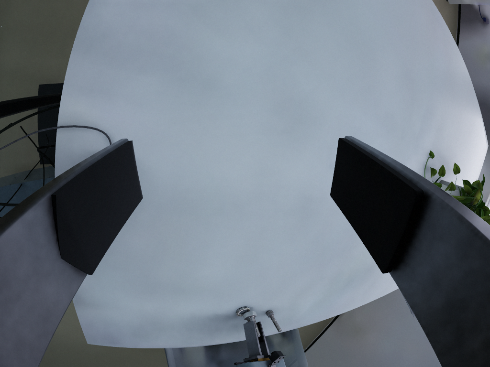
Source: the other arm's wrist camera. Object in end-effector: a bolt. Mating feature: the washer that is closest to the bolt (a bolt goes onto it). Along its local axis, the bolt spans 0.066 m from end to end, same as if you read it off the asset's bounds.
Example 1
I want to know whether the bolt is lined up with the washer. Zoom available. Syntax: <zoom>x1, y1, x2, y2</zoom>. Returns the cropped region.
<zoom>200, 267, 300, 367</zoom>
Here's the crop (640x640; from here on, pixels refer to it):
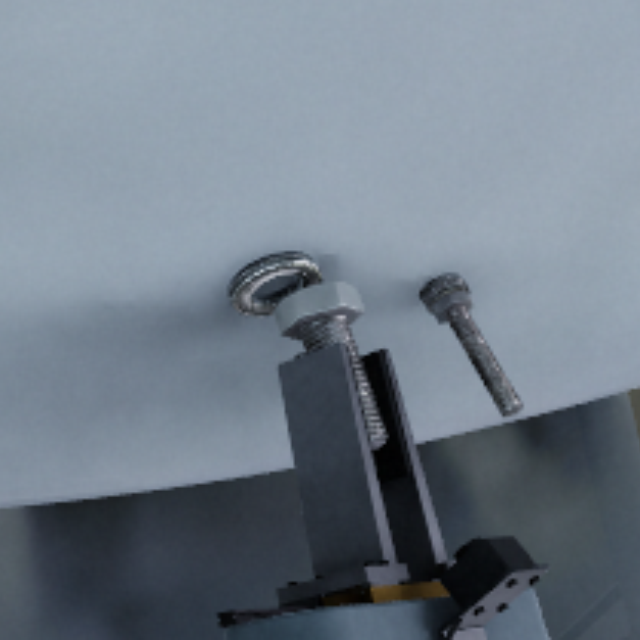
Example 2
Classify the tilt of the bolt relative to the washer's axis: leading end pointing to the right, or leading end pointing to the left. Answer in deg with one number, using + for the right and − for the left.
7
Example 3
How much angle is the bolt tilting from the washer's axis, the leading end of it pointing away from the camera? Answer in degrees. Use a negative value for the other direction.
-9
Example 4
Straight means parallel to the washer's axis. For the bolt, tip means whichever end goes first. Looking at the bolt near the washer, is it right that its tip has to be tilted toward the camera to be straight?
No
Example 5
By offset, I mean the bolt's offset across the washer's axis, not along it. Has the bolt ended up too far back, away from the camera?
Yes
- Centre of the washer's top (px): (277, 290)
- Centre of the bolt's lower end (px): (314, 297)
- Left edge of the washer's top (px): (233, 309)
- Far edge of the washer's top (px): (288, 310)
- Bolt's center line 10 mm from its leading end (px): (321, 320)
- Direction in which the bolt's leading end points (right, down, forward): [-0.27, -0.56, 0.79]
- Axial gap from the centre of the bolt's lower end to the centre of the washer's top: 3.8 mm
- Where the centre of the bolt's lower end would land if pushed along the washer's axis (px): (310, 290)
